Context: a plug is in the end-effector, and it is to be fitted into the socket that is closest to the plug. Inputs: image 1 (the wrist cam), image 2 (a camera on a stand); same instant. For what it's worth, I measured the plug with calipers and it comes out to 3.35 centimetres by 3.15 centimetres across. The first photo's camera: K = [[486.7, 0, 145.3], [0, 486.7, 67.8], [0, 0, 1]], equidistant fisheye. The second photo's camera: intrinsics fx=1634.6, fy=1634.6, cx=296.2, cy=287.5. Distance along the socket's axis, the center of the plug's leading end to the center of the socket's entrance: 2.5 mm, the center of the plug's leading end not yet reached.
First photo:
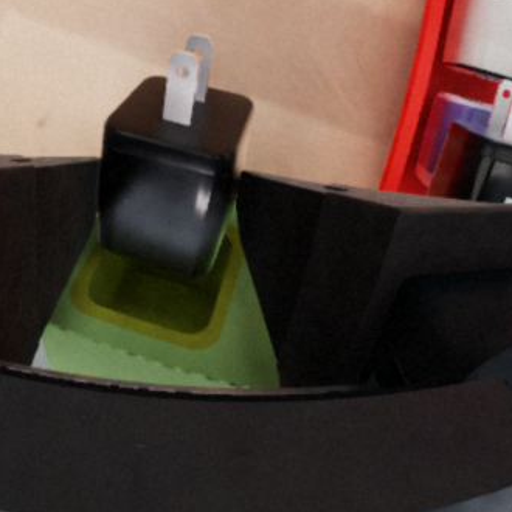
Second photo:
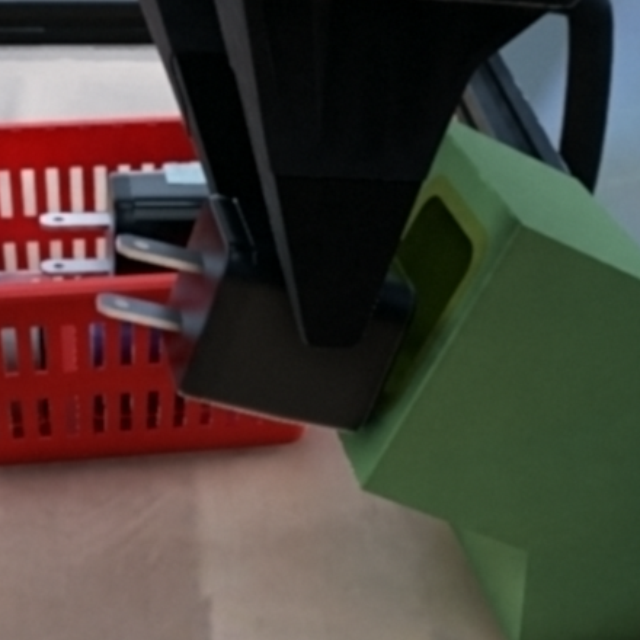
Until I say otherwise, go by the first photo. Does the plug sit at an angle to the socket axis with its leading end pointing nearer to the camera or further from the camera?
Nearer
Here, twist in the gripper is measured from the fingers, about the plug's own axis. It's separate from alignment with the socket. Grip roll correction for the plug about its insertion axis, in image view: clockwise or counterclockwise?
counterclockwise
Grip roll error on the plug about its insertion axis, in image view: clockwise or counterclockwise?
clockwise
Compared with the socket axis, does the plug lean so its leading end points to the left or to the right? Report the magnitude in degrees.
Left, 2 degrees
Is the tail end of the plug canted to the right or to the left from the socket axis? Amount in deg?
Right, 2 degrees
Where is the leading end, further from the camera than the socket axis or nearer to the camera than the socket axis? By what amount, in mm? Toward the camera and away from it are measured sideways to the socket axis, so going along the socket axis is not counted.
Further, 10.7 mm
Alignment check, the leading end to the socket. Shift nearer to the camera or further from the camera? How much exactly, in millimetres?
Nearer, 10.7 mm
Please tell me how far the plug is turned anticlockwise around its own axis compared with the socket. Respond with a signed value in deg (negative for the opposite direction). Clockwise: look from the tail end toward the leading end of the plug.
-1
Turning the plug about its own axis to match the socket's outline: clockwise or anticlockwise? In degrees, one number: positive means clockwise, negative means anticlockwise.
-1
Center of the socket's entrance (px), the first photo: (163, 267)
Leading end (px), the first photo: (167, 231)
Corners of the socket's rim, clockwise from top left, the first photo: (129, 206), (236, 236), (204, 339), (80, 298)
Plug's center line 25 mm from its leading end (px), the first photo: (178, 158)
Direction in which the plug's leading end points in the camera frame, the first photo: [-0.08, 0.91, 0.40]
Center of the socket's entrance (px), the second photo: (411, 291)
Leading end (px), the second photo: (378, 335)
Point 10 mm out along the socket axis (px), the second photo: (368, 273)
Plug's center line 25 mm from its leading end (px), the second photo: (260, 308)
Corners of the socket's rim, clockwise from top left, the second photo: (432, 186), (479, 252), (388, 402), (351, 326)
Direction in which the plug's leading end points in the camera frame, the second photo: [0.92, 0.22, 0.32]
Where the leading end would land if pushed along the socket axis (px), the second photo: (388, 340)
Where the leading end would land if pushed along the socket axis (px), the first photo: (166, 237)
